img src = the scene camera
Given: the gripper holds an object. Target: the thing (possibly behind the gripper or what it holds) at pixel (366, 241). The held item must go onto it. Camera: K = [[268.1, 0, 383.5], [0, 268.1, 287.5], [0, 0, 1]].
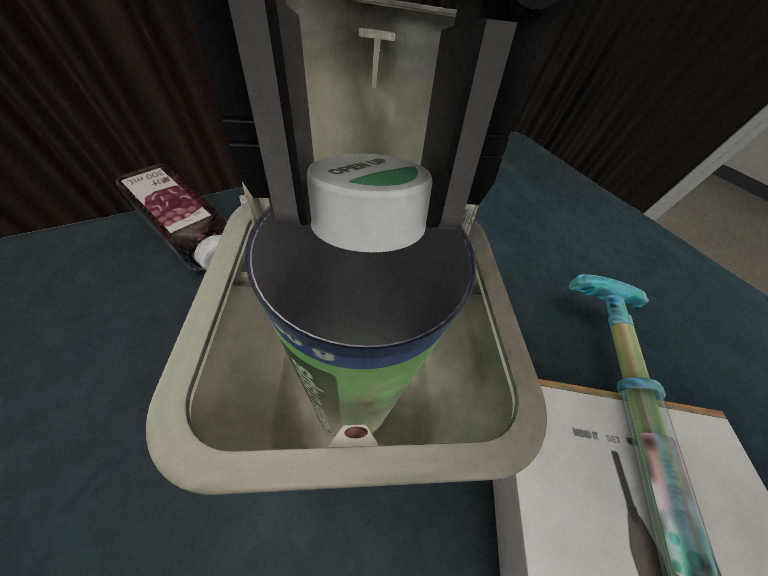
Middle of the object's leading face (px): (368, 222)
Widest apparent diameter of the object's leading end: 114 px
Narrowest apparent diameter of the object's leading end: 52 px
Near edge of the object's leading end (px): (365, 252)
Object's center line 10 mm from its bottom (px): (369, 185)
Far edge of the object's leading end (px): (371, 200)
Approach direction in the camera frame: [-0.11, 0.57, 0.82]
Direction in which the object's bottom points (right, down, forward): [-0.06, 0.77, 0.64]
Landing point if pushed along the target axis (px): (367, 241)
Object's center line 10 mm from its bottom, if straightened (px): (371, 191)
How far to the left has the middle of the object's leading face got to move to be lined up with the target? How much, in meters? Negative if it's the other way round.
0.0002
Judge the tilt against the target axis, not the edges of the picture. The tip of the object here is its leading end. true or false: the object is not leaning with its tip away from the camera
true
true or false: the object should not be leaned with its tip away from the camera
false
